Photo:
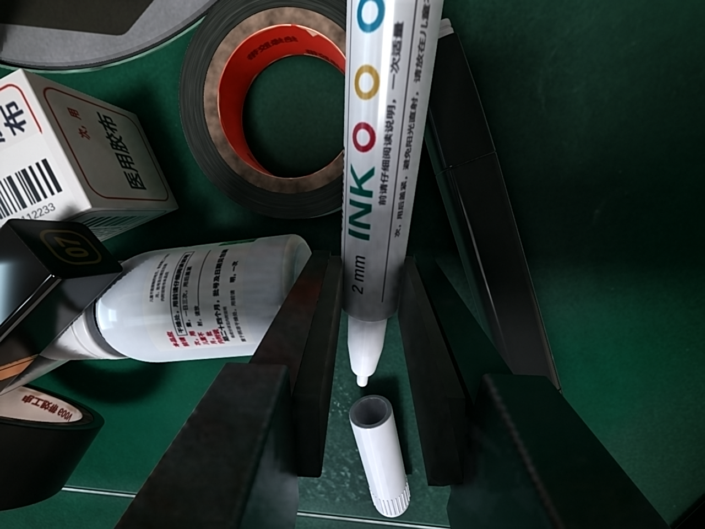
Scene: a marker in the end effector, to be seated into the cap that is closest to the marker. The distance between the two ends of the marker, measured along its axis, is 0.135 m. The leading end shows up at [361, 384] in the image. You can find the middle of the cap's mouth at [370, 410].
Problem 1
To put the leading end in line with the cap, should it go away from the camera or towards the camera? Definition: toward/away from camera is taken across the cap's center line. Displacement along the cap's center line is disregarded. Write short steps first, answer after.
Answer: Leading end at [361, 384], cap at [370, 410]
Gap along the axis ≈ 13.6 mm
Pushed straight in, it lands at [370, 418]
Its miss has a component of 7.2 px towards the camera
Scale that way ≈ 2.34 px/mm
Offset = 7.2 / 2.34 = 3.1 mm
Answer: away
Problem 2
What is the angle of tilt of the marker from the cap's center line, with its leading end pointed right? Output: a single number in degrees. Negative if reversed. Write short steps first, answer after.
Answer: Leading end at [361, 384]
50 mm back along its center line: [374, 241]
If it were straight, that would be at [323, 230]
The difference has a component of 43.0 px right
At about 4.08 px/mm, that's 43.0 / 4.08 = 10.5 mm
Its rear end leans asin(10.5 / 50) = 12° that way, so its leading end points left
Answer: -12
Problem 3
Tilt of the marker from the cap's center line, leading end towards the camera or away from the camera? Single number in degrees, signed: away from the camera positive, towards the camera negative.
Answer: 15
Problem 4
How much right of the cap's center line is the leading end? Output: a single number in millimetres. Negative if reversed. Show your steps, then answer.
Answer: Leading end at [361, 384], cap at [370, 410]
Gap along the axis ≈ 13.6 mm
Pushed straight in, it lands at [370, 418]
Its miss has a component of 1.9 px left
Scale that way ≈ 3.02 px/mm
Offset = 1.9 / 3.02 = 0.6 mm
Answer: -0.6
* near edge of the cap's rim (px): [373, 423]
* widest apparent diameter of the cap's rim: 33 px
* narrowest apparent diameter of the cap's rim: 25 px
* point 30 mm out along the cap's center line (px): [351, 333]
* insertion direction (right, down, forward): [0.21, 0.93, 0.30]
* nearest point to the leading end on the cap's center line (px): [362, 377]
